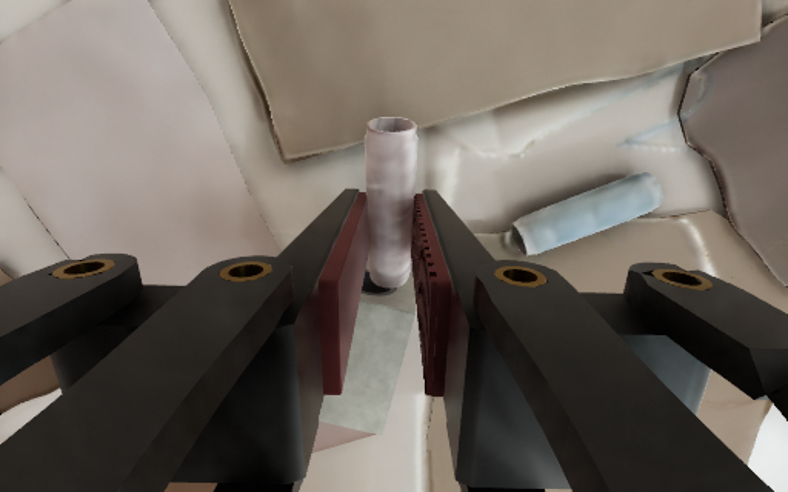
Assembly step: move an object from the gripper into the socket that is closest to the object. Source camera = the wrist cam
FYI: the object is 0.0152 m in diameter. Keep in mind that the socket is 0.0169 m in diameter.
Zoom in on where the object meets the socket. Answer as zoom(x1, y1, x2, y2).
zoom(270, 110, 510, 350)
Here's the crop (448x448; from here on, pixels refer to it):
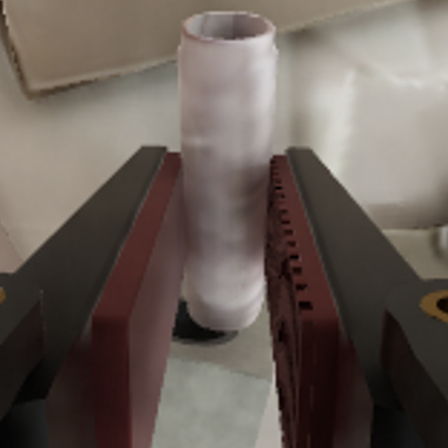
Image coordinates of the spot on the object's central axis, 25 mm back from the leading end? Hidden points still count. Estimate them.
(225, 196)
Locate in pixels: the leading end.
(224, 307)
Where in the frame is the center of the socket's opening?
(186, 319)
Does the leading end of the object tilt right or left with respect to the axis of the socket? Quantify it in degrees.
10.2° right
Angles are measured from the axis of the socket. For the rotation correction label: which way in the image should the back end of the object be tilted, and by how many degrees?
Right, 10.2°
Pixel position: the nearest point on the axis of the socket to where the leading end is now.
(190, 301)
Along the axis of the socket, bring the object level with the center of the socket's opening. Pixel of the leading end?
(220, 325)
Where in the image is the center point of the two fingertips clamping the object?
(225, 216)
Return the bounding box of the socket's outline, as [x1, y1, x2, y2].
[143, 299, 228, 340]
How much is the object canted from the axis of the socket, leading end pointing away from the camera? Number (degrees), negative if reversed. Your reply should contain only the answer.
+16.4
